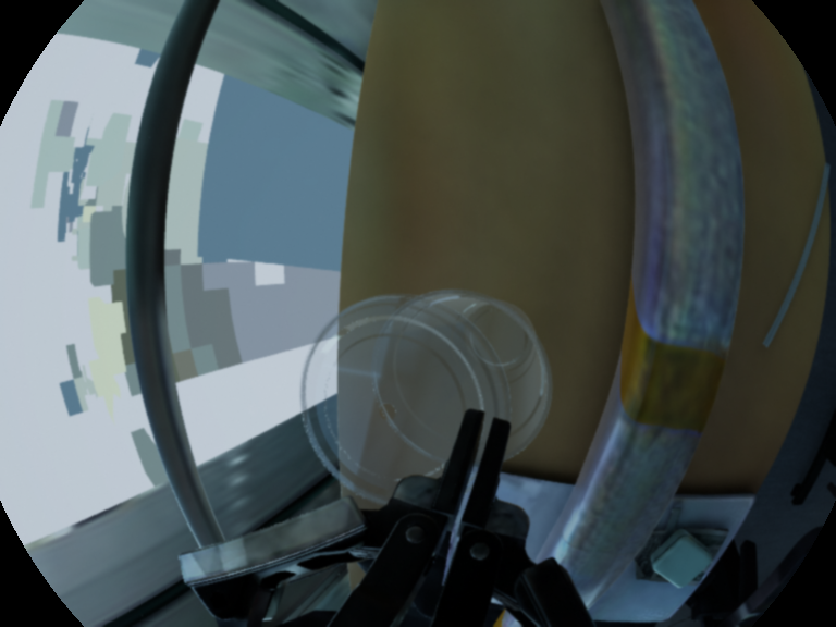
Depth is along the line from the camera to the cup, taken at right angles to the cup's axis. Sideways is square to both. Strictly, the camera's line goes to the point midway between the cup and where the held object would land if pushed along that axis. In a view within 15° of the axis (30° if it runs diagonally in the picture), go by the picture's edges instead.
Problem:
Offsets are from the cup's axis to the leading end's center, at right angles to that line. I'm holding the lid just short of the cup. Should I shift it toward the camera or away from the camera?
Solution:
I should shift it toward the camera.

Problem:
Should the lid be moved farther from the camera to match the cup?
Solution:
No

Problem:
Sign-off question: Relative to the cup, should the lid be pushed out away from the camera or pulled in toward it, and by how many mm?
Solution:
In toward the camera, 13.2 mm

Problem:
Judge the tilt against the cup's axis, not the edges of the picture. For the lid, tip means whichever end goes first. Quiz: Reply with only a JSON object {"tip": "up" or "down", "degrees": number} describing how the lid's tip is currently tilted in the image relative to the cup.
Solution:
{"tip": "down", "degrees": 3}

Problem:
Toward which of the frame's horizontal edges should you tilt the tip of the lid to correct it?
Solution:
Toward the top edge

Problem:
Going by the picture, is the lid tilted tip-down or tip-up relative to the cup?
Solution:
tip-down

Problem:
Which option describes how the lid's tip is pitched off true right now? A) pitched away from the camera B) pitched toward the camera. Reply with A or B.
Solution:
A

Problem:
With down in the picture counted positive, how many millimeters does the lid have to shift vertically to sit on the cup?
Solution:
10.8 mm

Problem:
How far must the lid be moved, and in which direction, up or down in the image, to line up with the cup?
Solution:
10.8 mm down

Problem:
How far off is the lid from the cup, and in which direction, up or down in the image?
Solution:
10.8 mm up
